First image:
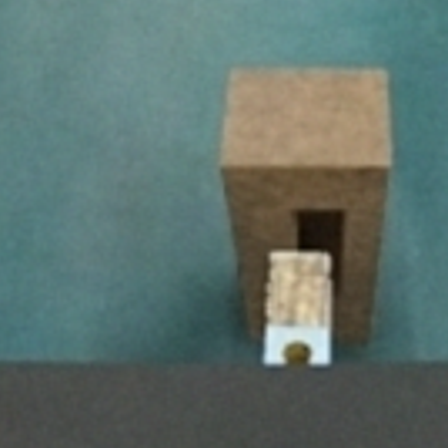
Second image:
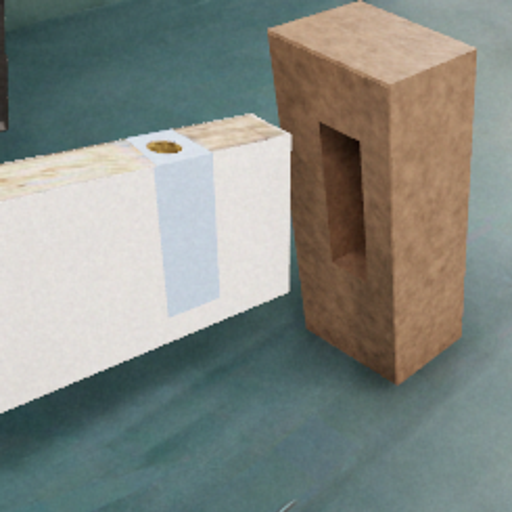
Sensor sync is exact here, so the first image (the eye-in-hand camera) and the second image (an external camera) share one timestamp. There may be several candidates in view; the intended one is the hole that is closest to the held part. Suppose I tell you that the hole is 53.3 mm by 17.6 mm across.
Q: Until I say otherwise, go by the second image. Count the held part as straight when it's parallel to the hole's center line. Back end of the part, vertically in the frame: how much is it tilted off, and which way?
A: 7°, up

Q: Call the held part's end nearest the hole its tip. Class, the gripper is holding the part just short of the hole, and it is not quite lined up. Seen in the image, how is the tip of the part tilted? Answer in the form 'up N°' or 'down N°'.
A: down 7°

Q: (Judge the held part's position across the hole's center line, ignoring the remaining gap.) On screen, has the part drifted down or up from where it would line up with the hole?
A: Up

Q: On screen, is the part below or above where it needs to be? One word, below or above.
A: above

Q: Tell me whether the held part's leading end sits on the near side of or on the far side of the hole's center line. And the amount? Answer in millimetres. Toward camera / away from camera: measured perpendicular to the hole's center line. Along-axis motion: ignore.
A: Near side, 1.4 mm
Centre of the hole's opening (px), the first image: (318, 255)
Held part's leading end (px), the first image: (300, 309)
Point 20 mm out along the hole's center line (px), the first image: (317, 307)
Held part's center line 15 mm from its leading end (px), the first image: (299, 349)
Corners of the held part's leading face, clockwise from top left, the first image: (272, 253), (328, 254), (325, 356), (277, 355)
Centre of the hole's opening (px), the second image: (344, 207)
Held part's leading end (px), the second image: (271, 207)
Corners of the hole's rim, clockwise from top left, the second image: (318, 121), (359, 141), (367, 283), (332, 262)
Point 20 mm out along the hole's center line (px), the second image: (298, 231)
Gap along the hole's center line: 25.2 mm
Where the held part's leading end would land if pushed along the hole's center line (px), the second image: (331, 178)
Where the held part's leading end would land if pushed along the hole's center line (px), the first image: (302, 241)

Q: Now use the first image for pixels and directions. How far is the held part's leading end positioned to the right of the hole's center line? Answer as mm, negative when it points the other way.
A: -5.3

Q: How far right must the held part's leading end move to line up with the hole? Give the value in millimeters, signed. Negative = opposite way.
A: 5.3

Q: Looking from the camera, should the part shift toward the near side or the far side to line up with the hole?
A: Far side

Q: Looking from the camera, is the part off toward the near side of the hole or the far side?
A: Near side
